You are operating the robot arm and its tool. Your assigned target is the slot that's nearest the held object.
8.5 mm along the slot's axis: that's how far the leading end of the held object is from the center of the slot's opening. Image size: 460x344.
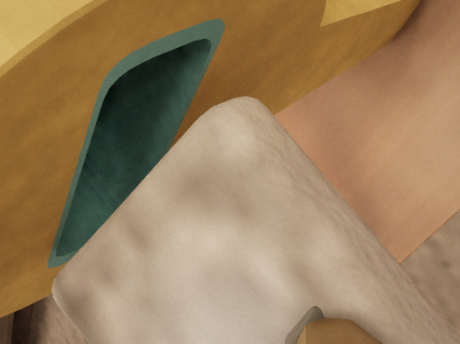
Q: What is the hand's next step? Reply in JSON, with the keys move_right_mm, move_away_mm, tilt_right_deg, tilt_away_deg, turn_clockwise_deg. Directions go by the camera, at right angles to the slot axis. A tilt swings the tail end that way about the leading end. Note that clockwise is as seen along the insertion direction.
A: {"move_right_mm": 1.8, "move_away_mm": 2.1, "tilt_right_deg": 0, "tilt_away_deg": -7, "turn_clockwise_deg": -19}

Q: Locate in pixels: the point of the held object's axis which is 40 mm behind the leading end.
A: [252, 332]

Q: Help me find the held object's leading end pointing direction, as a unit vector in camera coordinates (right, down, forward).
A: [-0.64, -0.75, 0.20]

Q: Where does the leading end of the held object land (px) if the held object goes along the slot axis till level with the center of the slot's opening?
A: [116, 164]

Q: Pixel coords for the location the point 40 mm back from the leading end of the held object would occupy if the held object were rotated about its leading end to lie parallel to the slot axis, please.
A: [252, 332]
